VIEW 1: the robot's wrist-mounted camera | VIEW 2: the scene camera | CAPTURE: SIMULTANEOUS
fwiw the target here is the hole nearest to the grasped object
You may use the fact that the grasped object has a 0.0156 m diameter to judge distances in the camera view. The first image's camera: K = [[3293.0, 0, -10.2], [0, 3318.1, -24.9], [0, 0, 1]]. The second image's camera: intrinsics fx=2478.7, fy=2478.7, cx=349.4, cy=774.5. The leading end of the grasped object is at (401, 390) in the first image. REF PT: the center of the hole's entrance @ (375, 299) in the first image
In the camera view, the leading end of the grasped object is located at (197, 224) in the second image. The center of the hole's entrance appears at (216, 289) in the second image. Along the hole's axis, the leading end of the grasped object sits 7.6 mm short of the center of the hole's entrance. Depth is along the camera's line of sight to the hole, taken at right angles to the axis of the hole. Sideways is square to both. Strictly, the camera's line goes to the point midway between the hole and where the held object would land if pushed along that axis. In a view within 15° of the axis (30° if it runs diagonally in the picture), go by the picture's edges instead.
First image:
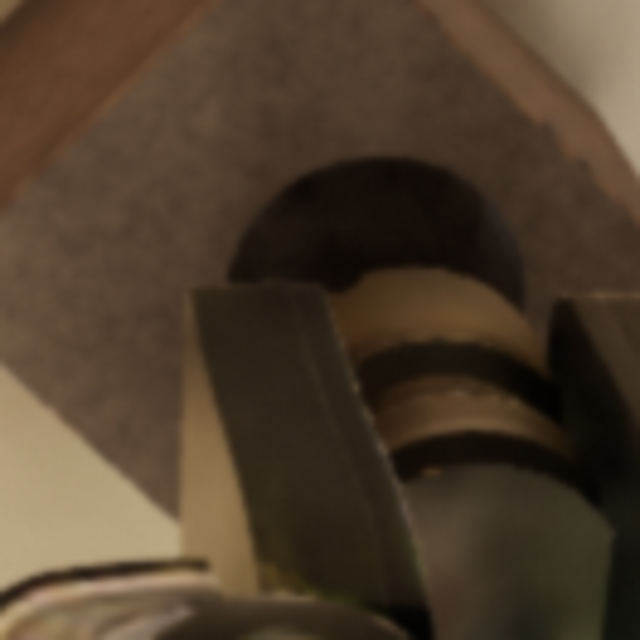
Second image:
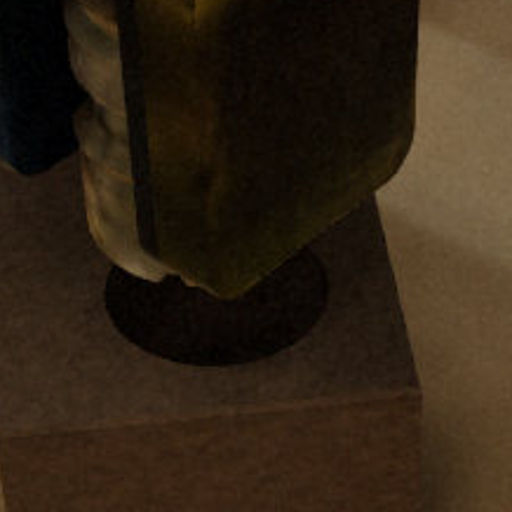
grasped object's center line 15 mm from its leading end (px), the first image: (448, 526)
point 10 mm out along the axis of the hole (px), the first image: (403, 373)
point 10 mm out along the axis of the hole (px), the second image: (210, 181)
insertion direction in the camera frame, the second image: [0.00, 0.62, 0.78]
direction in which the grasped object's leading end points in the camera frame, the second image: [0.03, 0.61, 0.80]
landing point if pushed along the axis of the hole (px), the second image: (203, 306)
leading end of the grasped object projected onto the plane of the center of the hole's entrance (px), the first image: (379, 333)

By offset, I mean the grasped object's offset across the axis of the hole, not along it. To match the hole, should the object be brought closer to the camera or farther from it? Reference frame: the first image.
Closer

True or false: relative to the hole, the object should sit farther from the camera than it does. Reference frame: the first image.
False

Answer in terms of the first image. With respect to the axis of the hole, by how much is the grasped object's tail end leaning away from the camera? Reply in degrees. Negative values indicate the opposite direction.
1

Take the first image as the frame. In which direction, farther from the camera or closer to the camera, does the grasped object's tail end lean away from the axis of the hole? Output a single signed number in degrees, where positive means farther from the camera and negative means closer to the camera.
1

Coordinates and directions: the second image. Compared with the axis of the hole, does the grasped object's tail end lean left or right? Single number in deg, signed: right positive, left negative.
-1
